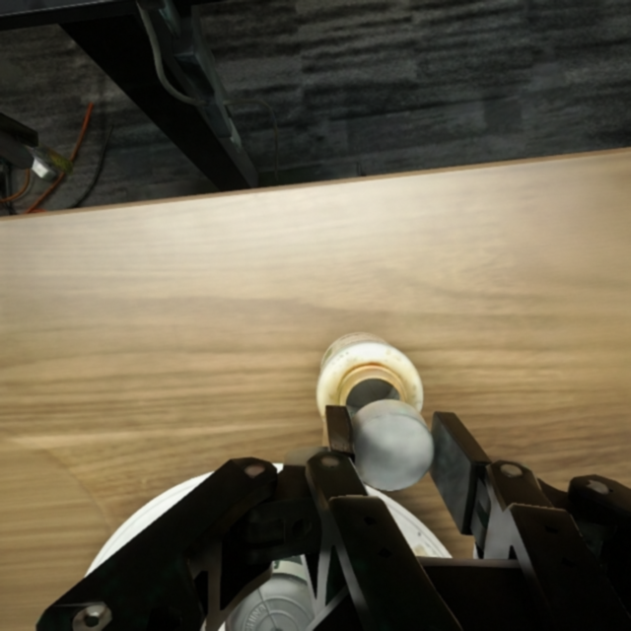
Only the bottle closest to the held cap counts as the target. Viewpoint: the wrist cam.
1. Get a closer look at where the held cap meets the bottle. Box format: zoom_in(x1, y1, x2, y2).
zoom_in(300, 330, 480, 510)
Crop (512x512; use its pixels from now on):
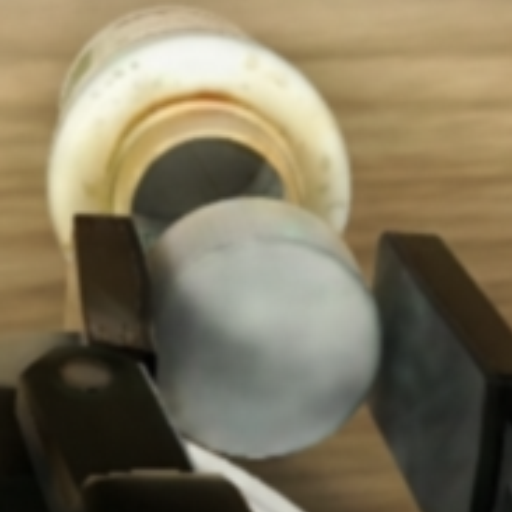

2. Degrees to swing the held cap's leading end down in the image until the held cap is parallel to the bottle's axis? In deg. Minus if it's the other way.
11

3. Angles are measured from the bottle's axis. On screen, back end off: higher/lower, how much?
Lower, 11°

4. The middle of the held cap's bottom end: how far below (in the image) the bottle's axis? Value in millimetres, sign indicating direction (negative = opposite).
9

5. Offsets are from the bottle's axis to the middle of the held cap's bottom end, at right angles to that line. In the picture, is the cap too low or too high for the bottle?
It's too low in the picture.

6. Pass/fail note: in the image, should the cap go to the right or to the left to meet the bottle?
To the left

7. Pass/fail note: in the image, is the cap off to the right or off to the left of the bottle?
Off to the right
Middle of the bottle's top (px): (211, 218)
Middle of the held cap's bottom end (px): (245, 306)
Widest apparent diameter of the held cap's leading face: 236 px
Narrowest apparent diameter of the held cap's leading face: 216 px

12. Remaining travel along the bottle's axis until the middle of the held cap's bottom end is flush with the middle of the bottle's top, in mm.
Unclear from nearly end-on: probably 0 to 11 mm. A side view would help.
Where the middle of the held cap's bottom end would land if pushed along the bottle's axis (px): (239, 290)
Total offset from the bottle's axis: 9 mm
